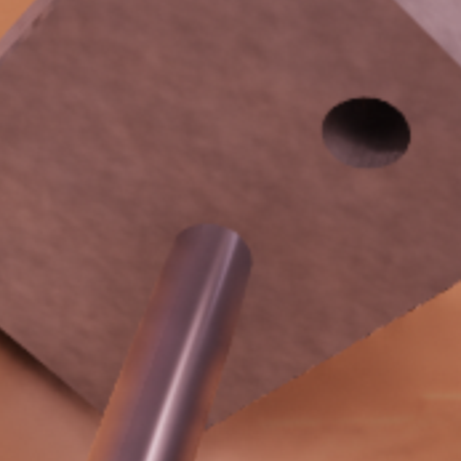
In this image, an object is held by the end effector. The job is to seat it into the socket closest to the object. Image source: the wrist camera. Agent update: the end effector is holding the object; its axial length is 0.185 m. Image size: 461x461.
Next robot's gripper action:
Swing the object's tail end 5° left and 4° farther from the camera, pivoting on its leading end. Move the object 9.4 mm right. Then slide it straight in.
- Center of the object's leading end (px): [210, 257]
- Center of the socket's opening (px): [365, 133]
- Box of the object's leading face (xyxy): [170, 223, 252, 290]
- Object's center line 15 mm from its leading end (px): [179, 358]
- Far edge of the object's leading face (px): [199, 288]
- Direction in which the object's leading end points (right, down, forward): [0.28, -0.65, 0.70]
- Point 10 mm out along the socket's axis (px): [345, 187]
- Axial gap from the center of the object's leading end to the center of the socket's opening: 27.0 mm
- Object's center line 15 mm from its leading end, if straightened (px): [162, 362]
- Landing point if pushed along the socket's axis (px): [281, 105]
